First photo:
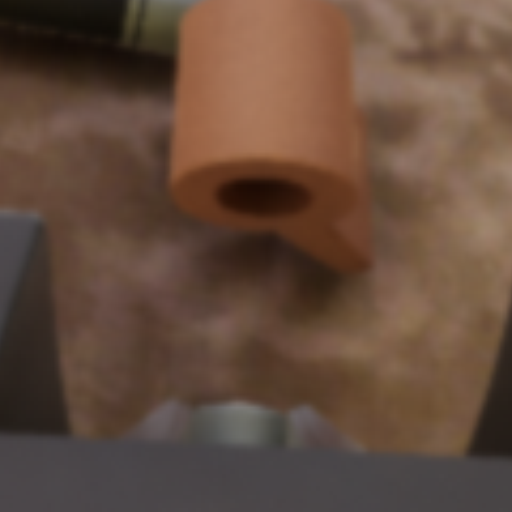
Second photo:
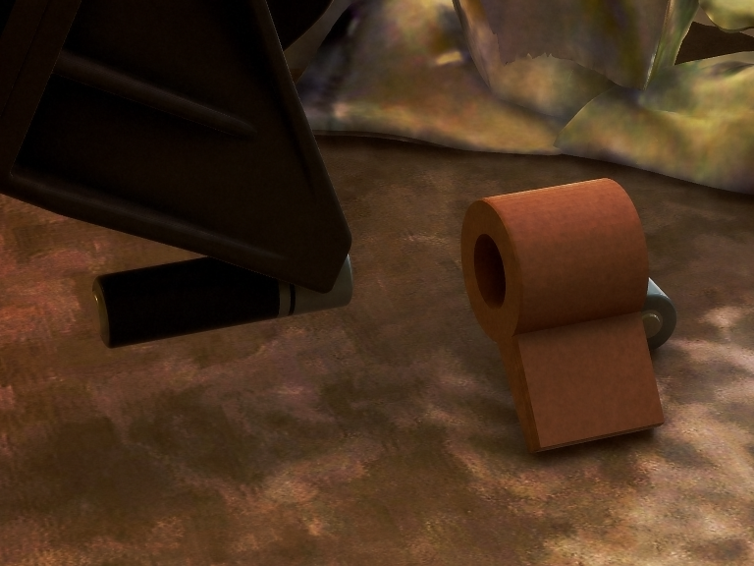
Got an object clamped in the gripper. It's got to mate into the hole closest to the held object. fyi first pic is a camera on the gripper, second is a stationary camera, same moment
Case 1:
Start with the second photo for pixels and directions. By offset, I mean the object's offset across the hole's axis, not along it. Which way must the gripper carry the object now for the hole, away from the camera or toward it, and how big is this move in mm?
Toward the camera, 1 mm.

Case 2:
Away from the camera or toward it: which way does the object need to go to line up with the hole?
toward

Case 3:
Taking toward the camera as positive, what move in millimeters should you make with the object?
1 mm

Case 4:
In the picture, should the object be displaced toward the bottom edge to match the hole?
Yes
